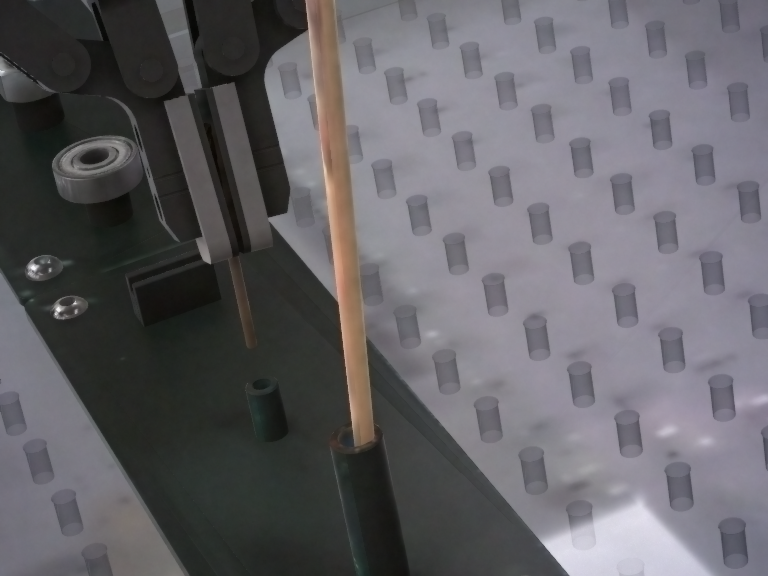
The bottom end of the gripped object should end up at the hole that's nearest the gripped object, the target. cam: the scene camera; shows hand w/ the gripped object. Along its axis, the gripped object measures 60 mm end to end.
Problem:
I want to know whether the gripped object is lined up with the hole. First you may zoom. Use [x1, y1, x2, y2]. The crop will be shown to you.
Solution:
[160, 240, 350, 430]
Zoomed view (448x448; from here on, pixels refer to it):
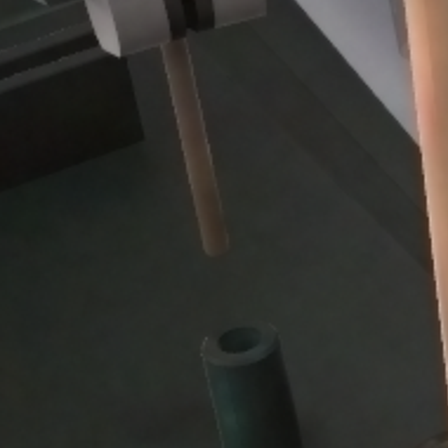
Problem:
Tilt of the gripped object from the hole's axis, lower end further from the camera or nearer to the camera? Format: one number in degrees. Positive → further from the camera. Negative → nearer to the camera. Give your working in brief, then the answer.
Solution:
If it were straight, the gripped object would be seen about 58° from end-on
It's seen about 57° from end-on
Its back end leans 58 - 57 = 1° nearer to the camera, so its lower end points further from the camera
Final answer: +1
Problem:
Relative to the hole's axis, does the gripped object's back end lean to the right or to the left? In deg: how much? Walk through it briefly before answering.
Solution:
Lower end at x=217, y=250
20 mm back along its center line: x=181, y=81
If it were straight, that would be at x=179, y=80
The difference has a component of 1.7 px to the right
At about 10.29 px/mm, that's 1.7 / 10.29 = 0.2 mm
Its back end leans asin(0.2 / 20) = 1° that way, so its lower end points to the left
Final answer: Right, 1°
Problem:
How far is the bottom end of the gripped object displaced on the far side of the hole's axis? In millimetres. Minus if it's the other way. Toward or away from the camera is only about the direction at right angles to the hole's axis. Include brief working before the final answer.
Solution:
Lower end at x=217, y=250, hole at x=239, y=340
Gap along the axis ≈ 9.8 mm
Pushed straight in, it lands at x=235, y=332
Its miss has a component of 8.9 px further from the camera
Scale that way ≈ 5.44 px/mm
Offset = 8.9 / 5.44 = 1.6 mm
Final answer: +1.6
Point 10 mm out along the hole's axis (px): x=221, y=257
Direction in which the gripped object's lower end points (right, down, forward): [0.15, 0.84, 0.53]
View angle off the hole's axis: 57°
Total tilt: 1°
